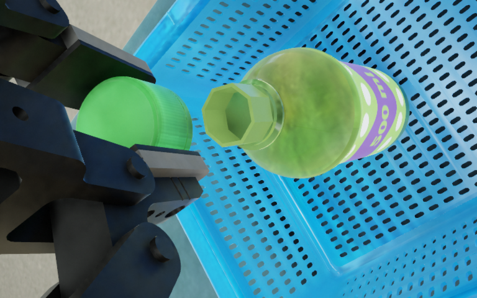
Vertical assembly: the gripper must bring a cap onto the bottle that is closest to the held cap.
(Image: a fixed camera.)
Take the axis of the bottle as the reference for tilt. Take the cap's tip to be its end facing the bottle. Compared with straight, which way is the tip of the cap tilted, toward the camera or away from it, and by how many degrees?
Away from the camera, 13°
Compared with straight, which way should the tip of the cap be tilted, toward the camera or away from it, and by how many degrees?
Toward the camera, 13°
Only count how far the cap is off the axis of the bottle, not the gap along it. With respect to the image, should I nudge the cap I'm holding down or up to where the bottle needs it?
up
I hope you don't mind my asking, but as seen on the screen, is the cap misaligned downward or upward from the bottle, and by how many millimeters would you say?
Downward, 4.8 mm
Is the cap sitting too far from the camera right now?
Yes
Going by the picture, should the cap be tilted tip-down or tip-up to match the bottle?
tip-up
